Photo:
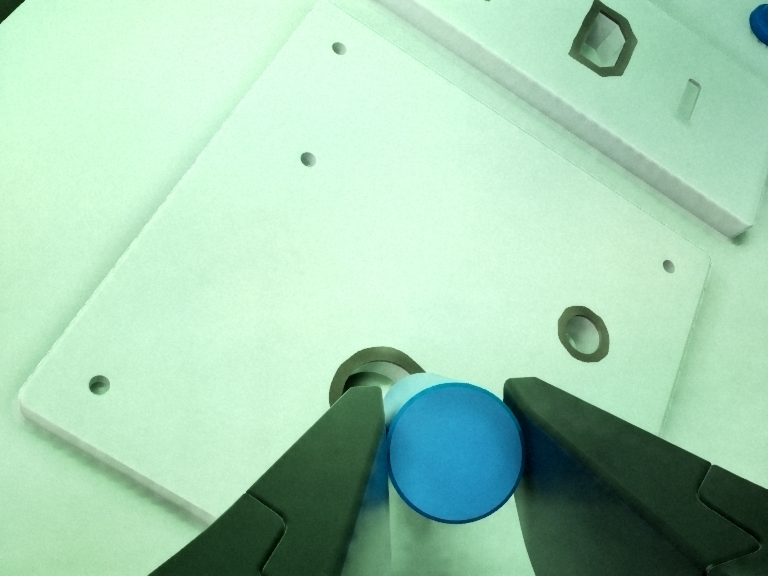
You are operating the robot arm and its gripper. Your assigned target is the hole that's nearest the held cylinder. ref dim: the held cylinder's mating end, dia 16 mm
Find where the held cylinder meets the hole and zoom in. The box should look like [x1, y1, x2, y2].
[290, 136, 730, 576]
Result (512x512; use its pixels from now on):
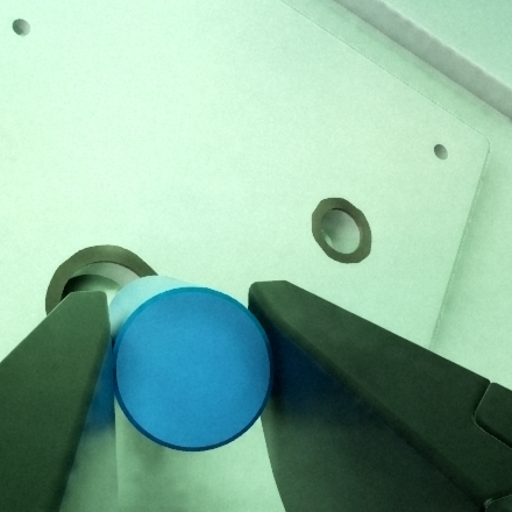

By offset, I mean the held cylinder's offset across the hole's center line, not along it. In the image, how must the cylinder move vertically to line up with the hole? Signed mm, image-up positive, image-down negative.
+5.5 mm

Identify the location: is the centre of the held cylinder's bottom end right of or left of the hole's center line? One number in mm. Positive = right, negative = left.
2.9

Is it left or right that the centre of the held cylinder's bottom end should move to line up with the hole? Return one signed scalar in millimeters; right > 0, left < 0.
-2.9

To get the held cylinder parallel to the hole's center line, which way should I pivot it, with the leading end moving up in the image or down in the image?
Down

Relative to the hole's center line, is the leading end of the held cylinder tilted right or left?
Right

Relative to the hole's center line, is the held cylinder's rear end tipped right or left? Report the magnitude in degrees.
Left, 18°
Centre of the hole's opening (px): [110, 311]
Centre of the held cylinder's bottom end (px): [157, 329]
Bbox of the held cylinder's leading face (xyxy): [103, 275, 210, 383]
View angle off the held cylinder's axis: 6°
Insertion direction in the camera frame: [-0.34, 0.37, 0.87]
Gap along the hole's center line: 12.3 mm
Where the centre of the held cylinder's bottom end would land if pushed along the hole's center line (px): [127, 347]
